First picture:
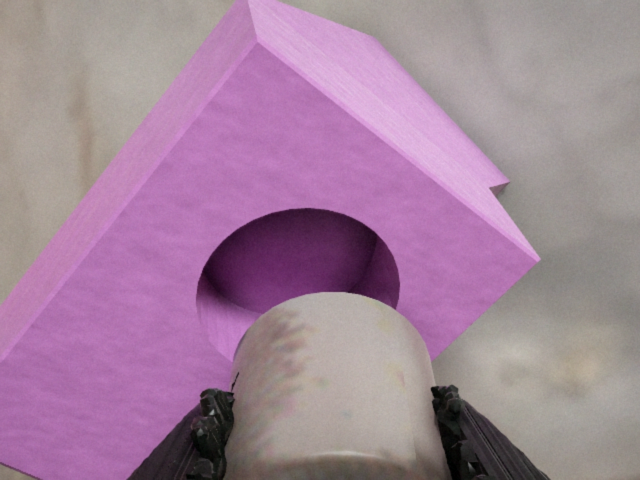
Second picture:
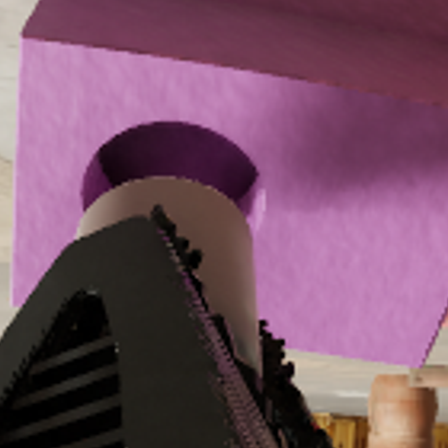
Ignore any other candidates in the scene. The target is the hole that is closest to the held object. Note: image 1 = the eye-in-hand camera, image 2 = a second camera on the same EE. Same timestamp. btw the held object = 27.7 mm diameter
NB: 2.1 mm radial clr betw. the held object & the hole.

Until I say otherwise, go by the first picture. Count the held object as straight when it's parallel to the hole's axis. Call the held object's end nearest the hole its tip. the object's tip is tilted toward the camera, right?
no

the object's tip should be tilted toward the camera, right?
yes

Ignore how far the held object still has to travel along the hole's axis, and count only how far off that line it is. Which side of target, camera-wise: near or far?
Far.

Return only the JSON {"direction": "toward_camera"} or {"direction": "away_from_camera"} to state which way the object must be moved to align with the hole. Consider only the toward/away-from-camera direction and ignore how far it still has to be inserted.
{"direction": "toward_camera"}

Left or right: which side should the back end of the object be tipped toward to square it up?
Right

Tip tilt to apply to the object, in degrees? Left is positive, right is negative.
+7°

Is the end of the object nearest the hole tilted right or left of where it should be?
right

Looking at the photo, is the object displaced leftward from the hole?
No

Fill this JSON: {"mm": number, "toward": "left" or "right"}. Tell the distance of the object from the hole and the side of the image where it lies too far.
{"mm": 2, "toward": "right"}
